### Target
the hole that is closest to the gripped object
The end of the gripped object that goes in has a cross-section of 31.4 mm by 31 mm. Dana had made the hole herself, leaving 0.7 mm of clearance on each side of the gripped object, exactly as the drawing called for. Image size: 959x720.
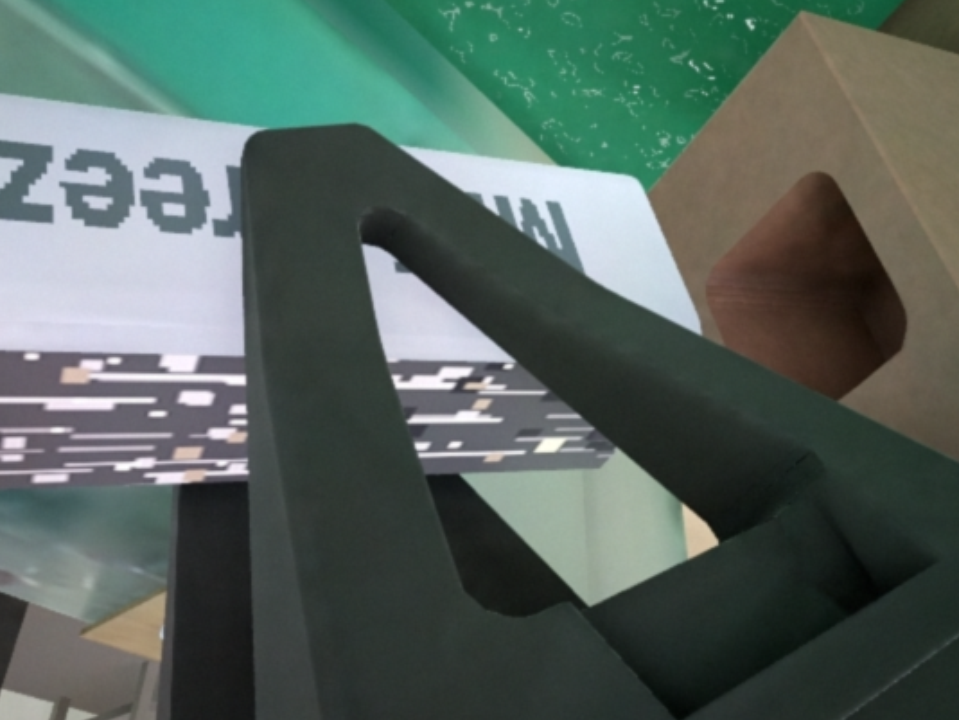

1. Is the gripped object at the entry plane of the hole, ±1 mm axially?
no
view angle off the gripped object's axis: 57 deg
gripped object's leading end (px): (612, 324)
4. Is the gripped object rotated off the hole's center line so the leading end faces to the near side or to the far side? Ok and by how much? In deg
near side, 4 deg
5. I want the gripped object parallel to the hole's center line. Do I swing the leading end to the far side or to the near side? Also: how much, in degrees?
far side, 4 deg
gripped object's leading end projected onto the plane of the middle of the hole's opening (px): (797, 332)
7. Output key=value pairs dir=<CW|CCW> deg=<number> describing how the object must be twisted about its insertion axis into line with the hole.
dir=CW deg=3
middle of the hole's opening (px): (796, 306)
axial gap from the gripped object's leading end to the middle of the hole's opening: 35.3 mm
